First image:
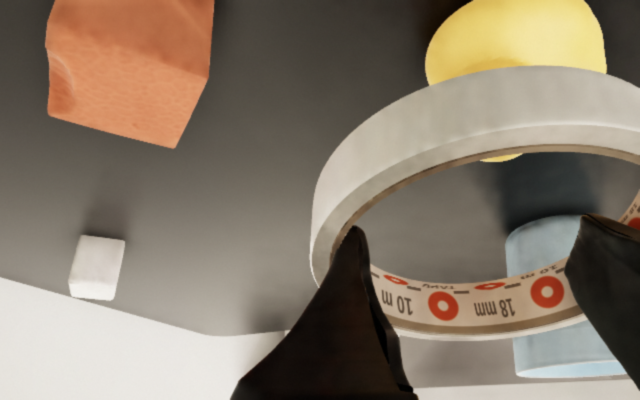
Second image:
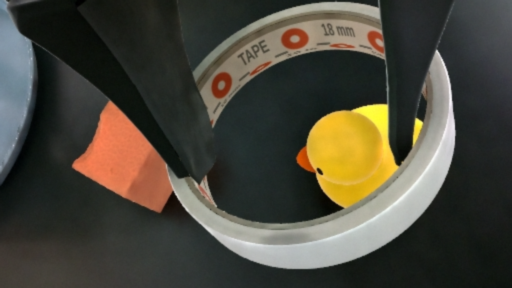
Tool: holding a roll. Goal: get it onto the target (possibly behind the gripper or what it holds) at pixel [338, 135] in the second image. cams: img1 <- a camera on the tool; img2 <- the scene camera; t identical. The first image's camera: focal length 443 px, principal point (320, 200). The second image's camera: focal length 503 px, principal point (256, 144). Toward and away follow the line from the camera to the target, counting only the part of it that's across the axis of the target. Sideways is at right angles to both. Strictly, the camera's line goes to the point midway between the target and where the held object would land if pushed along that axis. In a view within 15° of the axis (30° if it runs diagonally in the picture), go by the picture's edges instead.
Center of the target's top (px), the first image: (502, 152)
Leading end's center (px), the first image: (478, 209)
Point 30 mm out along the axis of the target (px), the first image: (528, 256)
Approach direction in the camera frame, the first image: [-0.02, -0.89, 0.46]
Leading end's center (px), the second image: (309, 138)
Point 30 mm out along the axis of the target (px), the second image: (320, 101)
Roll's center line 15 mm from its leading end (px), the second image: (296, 112)
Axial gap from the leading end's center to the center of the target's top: 15 mm
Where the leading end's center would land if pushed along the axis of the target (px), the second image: (319, 152)
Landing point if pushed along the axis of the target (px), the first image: (469, 163)

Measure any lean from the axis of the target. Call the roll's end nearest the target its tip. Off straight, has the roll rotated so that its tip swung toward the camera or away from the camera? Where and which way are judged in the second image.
Toward the camera

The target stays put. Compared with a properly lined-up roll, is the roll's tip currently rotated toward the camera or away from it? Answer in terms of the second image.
The tip is rotated 13° toward the camera.

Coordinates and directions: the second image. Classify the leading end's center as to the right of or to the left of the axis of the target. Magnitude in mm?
Left, 9 mm

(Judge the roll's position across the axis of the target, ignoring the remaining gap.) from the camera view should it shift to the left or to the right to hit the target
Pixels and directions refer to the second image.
to the right

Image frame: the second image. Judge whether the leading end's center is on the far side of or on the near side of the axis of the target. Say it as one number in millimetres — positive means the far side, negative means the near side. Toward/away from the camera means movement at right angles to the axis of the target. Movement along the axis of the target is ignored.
-2

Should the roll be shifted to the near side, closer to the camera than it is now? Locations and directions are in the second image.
No

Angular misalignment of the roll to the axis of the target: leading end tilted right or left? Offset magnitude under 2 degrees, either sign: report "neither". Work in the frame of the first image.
Left
